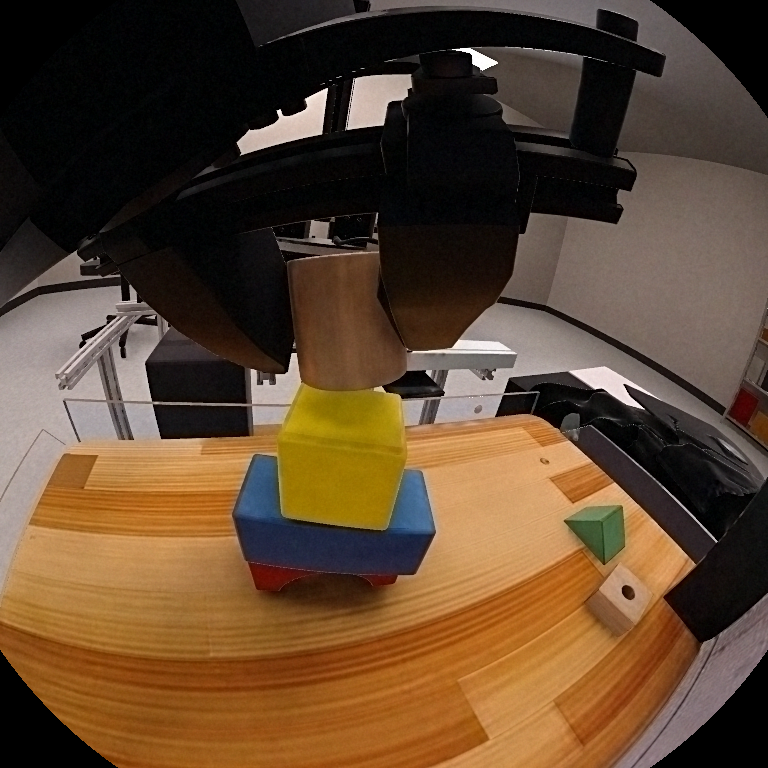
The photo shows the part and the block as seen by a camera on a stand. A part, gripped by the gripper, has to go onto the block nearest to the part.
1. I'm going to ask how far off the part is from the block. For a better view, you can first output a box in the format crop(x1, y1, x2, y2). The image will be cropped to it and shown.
crop(190, 220, 550, 580)
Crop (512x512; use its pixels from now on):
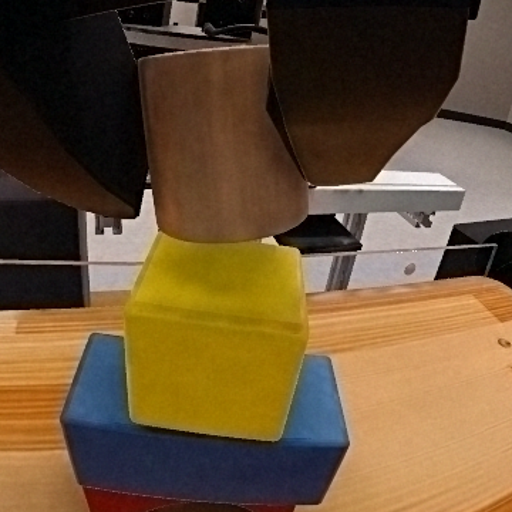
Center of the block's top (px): (223, 271)
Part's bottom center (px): (232, 215)
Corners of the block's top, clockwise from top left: (158, 225), (301, 245), (312, 332), (121, 306)
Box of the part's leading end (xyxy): [157, 193, 309, 245]
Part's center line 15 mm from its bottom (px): (225, 134)
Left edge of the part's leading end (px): (158, 220)
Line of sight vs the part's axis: 71.2°
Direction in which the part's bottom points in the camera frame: [0.05, 0.93, 0.37]
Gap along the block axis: 8 mm
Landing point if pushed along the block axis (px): (227, 252)
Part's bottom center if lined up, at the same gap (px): (228, 232)
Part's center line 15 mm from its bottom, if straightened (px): (243, 137)

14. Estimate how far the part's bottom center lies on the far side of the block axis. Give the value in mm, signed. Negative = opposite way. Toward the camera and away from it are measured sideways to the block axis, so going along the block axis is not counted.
+7

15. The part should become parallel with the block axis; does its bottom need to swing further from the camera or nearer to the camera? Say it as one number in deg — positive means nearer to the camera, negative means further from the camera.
-6.2
